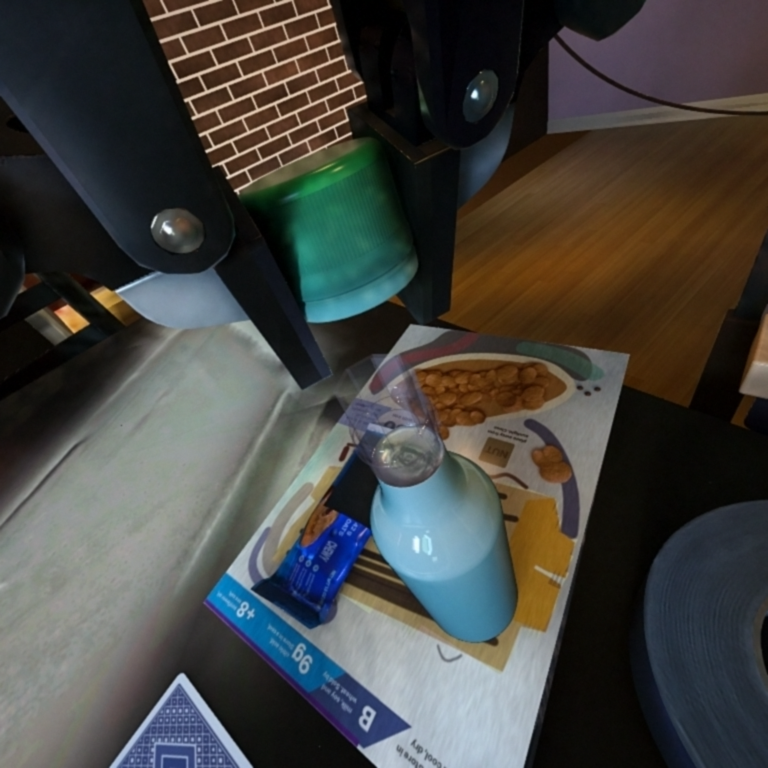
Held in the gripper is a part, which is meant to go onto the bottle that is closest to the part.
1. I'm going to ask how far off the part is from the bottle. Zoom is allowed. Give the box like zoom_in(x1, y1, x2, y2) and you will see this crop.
zoom_in(170, 130, 590, 550)
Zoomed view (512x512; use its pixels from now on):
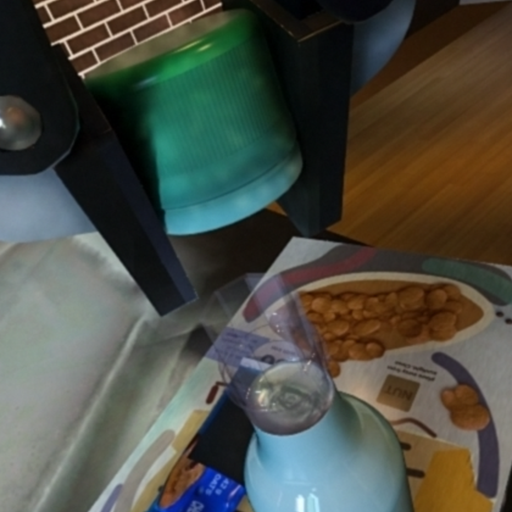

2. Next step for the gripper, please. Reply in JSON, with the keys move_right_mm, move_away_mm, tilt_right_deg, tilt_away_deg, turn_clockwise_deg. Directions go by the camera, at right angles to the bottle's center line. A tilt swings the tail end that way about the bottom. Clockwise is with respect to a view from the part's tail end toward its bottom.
{"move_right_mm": -4.3, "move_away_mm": 3.1, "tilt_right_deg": 0, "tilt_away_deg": -3, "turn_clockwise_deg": 0}
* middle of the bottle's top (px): (247,305)
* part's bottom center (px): (223,187)
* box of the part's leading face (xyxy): [147, 147, 303, 236]
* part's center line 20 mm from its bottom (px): (166,47)
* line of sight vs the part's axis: 68 degrees
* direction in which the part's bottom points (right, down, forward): [0.31, 0.72, 0.62]
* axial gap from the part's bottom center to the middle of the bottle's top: 26.2 mm
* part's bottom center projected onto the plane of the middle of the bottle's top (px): (271,305)
